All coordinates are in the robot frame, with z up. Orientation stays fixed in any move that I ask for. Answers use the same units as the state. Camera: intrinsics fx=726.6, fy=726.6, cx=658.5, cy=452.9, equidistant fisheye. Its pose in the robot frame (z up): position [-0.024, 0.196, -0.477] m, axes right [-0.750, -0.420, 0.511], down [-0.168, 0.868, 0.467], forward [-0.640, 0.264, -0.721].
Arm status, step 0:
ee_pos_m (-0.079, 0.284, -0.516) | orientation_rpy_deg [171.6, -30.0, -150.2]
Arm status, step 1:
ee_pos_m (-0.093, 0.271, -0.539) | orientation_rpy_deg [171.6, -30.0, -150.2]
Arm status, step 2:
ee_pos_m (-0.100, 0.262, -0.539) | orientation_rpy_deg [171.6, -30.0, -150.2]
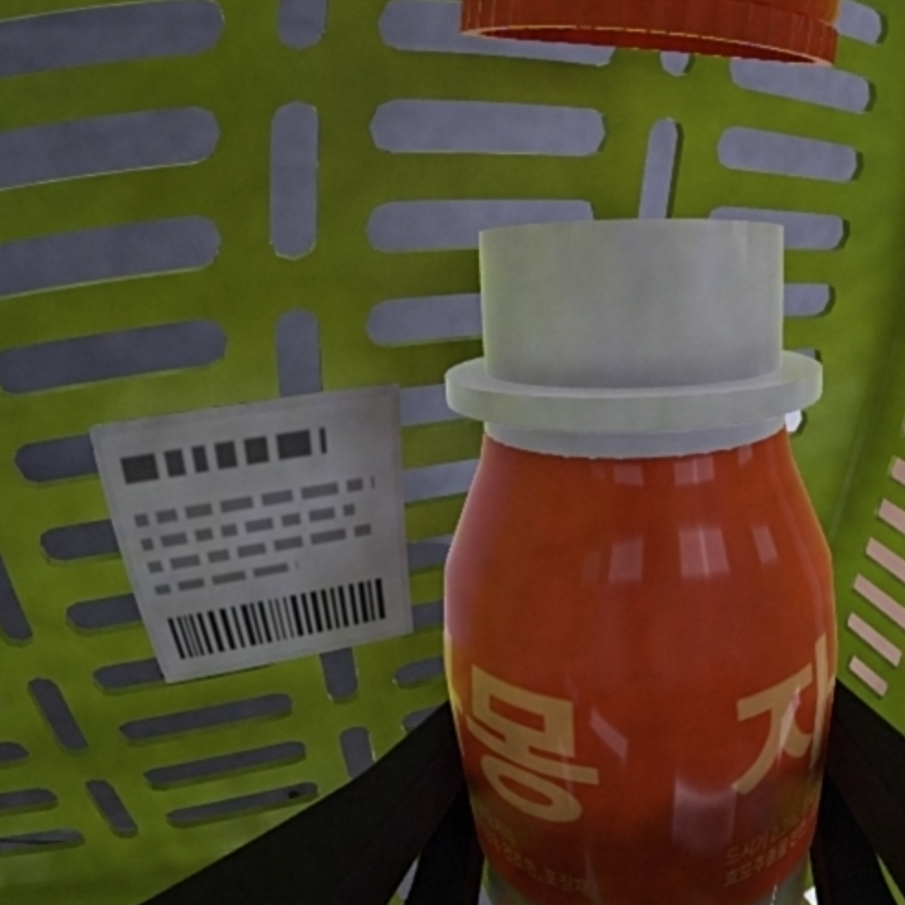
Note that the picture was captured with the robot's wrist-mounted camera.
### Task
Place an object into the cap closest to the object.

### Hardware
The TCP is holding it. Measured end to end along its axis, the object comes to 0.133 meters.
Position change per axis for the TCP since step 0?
(-0.021, -0.022, -0.023)
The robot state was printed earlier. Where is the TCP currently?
(-0.100, 0.262, -0.539)
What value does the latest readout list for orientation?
[171.6, -30.0, -150.2]
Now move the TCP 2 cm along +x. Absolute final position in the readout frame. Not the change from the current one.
(-0.080, 0.262, -0.539)
